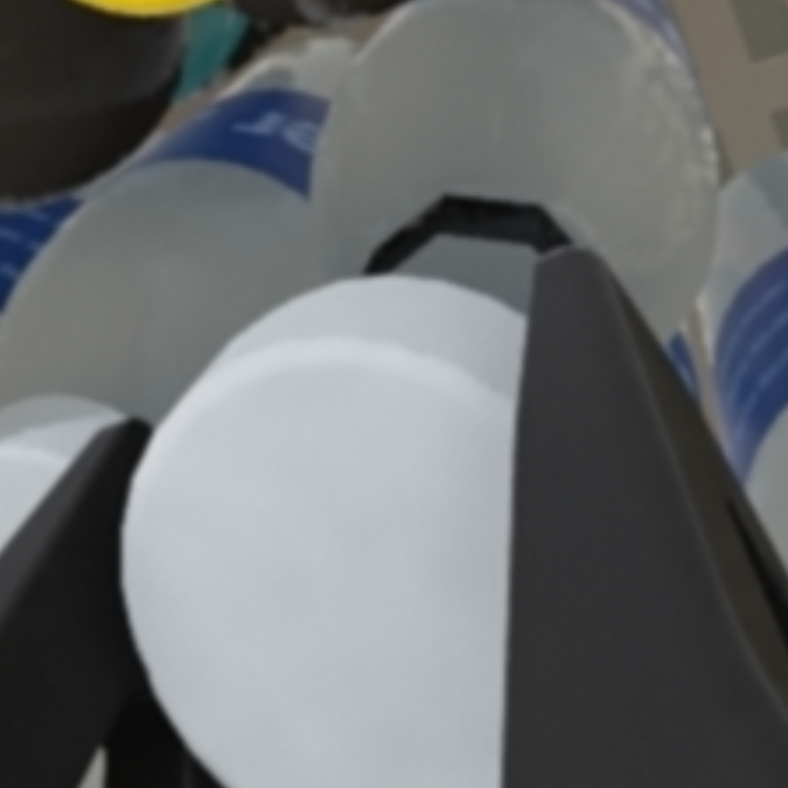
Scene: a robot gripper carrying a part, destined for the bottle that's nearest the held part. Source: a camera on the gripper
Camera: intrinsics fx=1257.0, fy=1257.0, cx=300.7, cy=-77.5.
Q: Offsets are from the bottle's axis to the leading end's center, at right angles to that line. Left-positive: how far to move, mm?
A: -2 mm

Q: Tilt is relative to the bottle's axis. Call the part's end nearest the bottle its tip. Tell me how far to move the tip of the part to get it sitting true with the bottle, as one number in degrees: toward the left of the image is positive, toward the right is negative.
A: 7°

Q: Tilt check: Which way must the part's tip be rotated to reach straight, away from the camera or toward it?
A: The tip must be rotated 2° toward the camera.

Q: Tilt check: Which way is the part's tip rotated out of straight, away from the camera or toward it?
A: The tip is rotated 2° away from the camera.

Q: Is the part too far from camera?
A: No

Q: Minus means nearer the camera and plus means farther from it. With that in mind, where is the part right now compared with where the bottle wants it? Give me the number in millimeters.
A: -7 mm

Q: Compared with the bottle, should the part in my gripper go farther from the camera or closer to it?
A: It should go farther from the camera.
